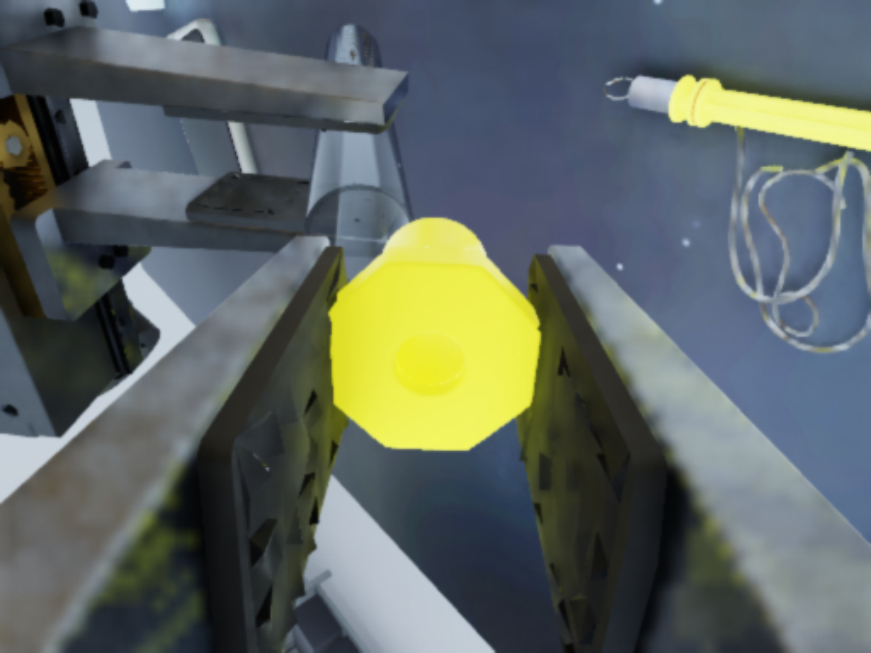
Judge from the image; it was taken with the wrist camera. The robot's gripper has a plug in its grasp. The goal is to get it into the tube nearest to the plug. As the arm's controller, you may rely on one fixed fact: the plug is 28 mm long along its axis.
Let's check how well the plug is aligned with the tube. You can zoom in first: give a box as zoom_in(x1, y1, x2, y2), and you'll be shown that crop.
zoom_in(260, 90, 620, 450)
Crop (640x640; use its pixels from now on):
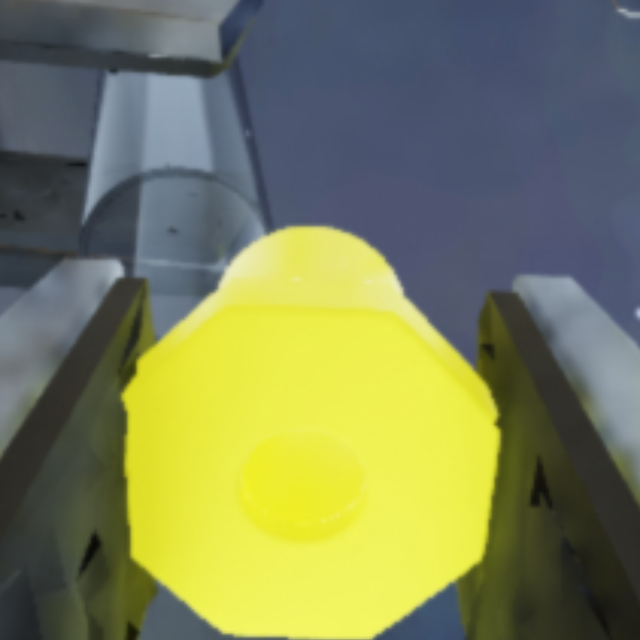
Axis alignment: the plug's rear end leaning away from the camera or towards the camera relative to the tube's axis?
towards
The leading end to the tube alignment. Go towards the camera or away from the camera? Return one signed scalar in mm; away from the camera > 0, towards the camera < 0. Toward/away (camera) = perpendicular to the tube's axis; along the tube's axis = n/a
+0.9
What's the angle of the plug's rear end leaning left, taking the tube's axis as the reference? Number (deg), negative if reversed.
+6.6
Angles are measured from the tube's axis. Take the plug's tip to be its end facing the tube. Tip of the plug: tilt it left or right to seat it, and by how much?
Left by 6.6°
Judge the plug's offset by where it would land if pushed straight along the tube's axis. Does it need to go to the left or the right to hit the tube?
left
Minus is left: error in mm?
10.8 mm
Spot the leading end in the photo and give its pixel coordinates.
(309, 317)
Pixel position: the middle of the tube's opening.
(179, 263)
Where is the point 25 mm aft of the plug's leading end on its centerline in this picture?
(304, 460)
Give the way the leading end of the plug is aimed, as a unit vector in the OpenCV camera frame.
[0.01, -0.45, 0.89]
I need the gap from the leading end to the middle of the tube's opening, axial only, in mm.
14.6 mm
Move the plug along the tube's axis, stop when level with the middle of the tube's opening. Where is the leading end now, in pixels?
(291, 240)
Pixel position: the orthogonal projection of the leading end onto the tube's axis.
(182, 343)
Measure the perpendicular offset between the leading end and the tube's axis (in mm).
10.9 mm
